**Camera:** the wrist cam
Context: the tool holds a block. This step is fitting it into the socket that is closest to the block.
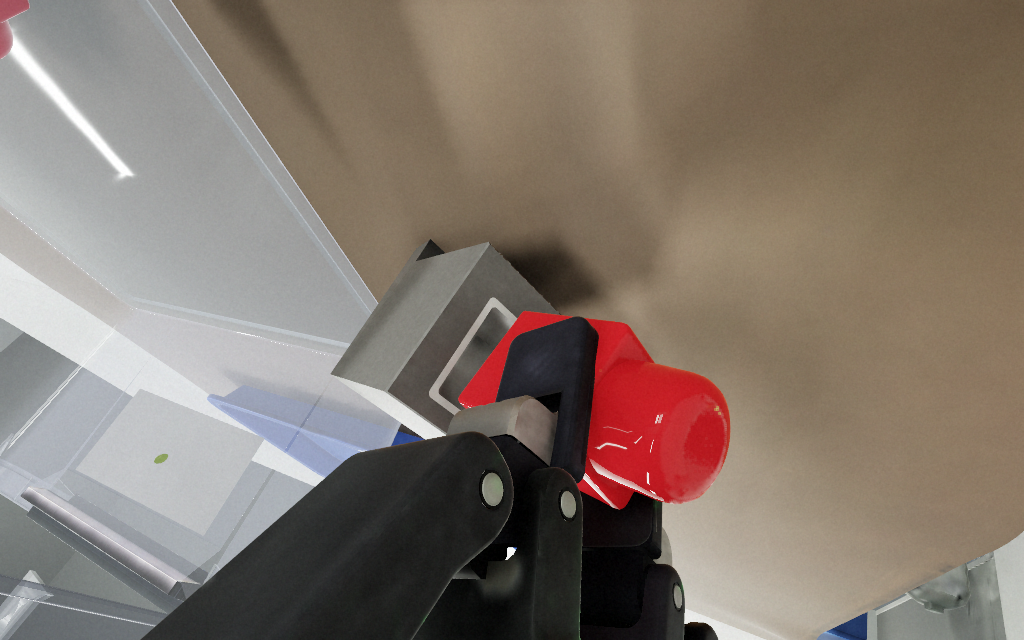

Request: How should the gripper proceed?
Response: Swing the block's rear end 5 degrees toward the top of the picture and 4 degrees to the near side, pivoting on its leading end. Roll it 4 degrees counterclockwise, as seen from its rear end. Shift the block 1.8 mm toward the top of the picture and 3.7 mm to the far side. Then guide it straight in.
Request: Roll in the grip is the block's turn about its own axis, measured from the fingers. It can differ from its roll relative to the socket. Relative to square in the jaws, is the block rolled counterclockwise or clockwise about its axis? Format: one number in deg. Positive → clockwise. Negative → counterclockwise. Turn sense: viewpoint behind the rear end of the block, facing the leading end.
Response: 2
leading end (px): (523, 386)
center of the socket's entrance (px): (501, 377)
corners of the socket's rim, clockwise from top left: (493, 305), (557, 364), (509, 447), (436, 392)
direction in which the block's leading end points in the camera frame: [-0.60, -0.09, 0.80]
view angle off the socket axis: 34 degrees
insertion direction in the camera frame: [-0.56, 0.01, 0.83]
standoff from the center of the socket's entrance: 17.7 mm
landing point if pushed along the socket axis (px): (491, 381)
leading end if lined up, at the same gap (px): (535, 382)
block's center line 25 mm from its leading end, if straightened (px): (583, 397)
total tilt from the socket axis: 6 degrees
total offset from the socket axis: 4.1 mm
